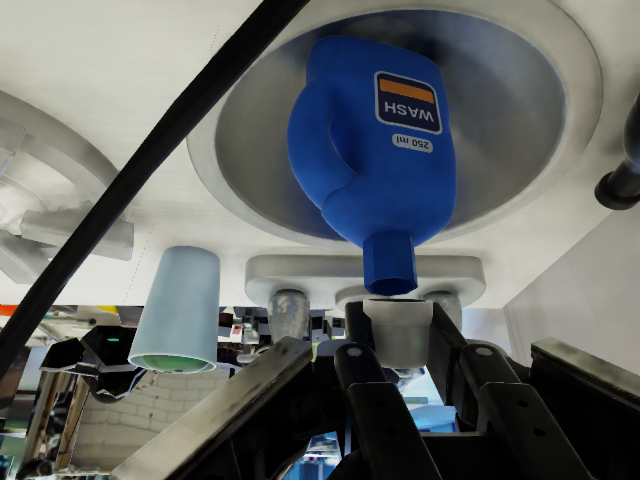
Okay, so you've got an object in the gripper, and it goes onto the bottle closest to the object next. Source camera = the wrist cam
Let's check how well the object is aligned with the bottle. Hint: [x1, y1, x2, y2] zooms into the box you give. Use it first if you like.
[330, 230, 490, 390]
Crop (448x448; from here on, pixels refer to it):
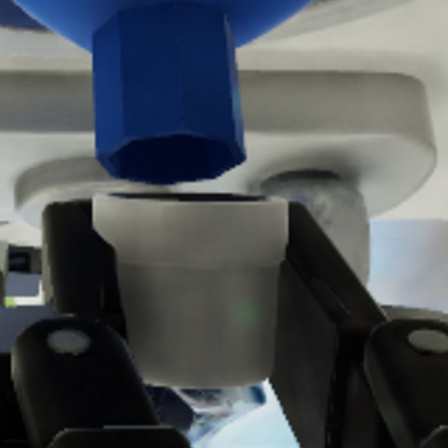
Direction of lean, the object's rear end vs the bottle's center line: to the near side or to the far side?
far side
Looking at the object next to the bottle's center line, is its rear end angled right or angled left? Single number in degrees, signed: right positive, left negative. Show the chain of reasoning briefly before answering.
Leading end at (188, 196)
20 mm back along its center line: (189, 350)
If it were straight, that would be at (201, 348)
The difference has a component of 12.2 px left
At about 7.93 px/mm, that's 12.2 / 7.93 = 1.5 mm
Its rear end leans asin(1.5 / 20) = 4° that way, so its leading end points right
Answer: -4
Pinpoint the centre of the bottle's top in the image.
(171, 159)
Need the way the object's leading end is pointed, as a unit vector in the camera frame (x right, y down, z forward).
[0.01, -1.00, 0.08]
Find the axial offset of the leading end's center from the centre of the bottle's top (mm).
5.3 mm
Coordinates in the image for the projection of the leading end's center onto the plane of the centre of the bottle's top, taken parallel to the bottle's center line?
(185, 159)
